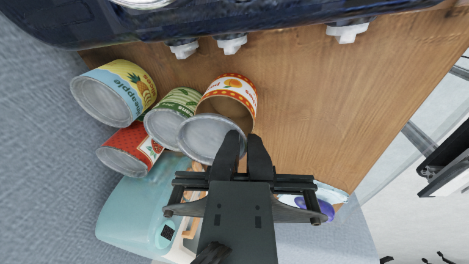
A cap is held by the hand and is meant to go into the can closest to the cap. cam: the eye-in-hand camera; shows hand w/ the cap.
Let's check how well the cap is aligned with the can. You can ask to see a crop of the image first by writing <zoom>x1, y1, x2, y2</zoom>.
<zoom>160, 70, 270, 180</zoom>
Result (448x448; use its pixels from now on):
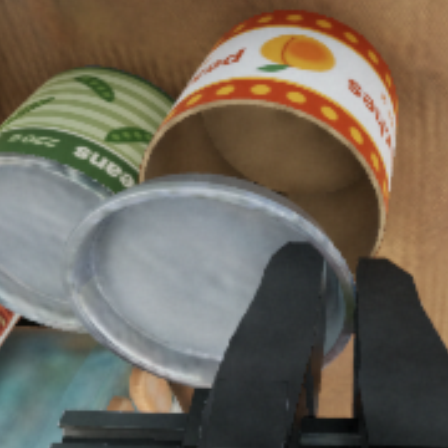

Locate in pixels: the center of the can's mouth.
(260, 212)

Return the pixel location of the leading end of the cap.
(216, 277)

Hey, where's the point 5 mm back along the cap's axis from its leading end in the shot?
(212, 292)

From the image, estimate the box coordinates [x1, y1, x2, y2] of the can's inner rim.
[144, 104, 379, 296]

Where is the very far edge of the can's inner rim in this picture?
(230, 287)

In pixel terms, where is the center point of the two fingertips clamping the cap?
(340, 286)

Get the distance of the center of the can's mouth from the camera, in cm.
16.3 cm

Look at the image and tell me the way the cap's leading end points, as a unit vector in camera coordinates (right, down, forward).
[0.09, -0.68, 0.73]

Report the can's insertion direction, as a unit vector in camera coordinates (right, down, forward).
[0.17, -0.66, 0.73]

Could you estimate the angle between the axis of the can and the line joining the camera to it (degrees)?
41

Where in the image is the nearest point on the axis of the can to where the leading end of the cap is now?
(236, 275)

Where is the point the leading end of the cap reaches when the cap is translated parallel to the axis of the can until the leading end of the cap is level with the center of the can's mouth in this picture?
(242, 214)

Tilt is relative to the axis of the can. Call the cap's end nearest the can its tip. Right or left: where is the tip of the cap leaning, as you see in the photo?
left

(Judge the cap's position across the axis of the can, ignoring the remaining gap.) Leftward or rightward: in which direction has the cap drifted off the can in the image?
Leftward

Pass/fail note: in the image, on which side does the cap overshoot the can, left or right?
Left

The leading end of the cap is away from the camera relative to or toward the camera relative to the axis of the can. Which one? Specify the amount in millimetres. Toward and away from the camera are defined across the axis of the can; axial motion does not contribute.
2.9 mm away
